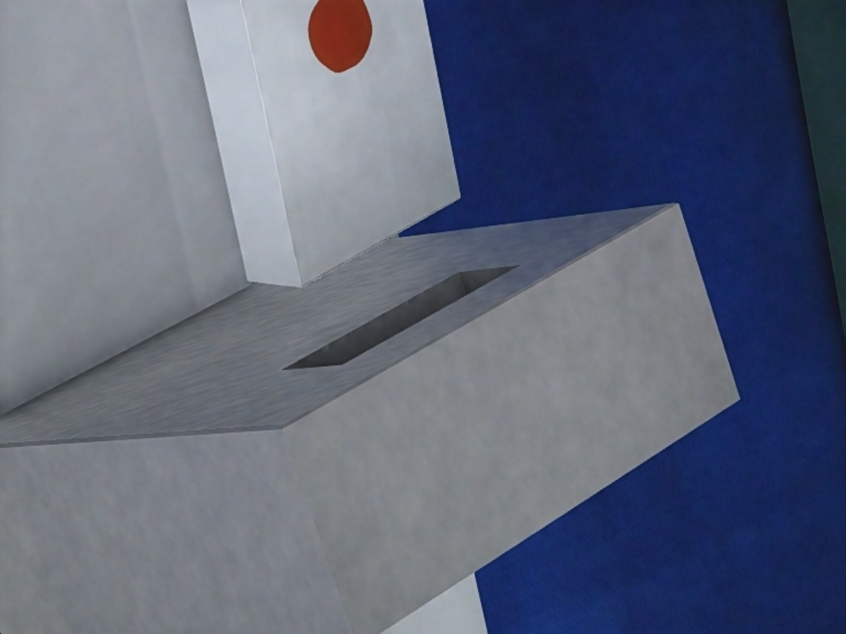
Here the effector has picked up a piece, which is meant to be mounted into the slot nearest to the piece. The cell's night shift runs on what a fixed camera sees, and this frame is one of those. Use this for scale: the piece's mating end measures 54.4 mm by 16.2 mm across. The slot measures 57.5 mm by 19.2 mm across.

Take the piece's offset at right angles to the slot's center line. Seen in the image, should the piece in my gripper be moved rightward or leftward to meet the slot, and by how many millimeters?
Rightward, 4.1 mm
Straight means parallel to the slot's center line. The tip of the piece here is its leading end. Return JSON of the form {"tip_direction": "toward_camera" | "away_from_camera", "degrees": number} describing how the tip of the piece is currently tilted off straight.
{"tip_direction": "away_from_camera", "degrees": 8}
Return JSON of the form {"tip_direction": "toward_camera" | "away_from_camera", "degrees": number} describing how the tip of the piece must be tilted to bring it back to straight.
{"tip_direction": "toward_camera", "degrees": 8}
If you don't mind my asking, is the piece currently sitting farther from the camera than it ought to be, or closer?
farther
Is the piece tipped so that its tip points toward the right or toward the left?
Its tip points toward the left.
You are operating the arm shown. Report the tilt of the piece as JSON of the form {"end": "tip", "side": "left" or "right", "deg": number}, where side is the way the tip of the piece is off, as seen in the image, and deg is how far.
{"end": "tip", "side": "left", "deg": 7}
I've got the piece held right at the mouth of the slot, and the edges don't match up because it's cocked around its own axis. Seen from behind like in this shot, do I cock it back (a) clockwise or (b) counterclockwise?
a
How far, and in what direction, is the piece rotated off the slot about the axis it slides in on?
2 degrees counterclockwise
